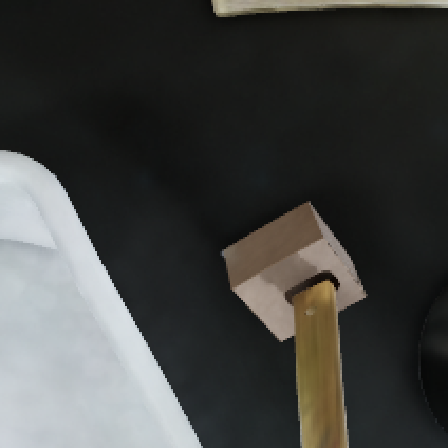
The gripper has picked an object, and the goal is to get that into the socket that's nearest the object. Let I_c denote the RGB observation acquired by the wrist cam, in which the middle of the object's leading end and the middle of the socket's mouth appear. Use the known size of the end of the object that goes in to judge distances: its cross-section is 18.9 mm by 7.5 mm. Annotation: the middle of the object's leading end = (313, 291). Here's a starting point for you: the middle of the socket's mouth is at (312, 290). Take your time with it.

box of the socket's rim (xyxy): [284, 270, 339, 309]
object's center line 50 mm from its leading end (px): (317, 359)
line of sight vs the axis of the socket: 35°
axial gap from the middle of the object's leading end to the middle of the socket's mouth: 1.8 mm
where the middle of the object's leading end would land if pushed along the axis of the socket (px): (312, 289)
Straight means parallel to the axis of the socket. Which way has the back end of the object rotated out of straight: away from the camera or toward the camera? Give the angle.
Toward the camera, 3°
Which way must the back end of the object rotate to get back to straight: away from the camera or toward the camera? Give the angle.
Away from the camera, 3°
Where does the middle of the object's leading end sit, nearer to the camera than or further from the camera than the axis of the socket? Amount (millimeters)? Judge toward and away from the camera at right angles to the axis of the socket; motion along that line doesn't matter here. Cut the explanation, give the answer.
nearer, 0.5 mm
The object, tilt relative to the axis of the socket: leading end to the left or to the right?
right
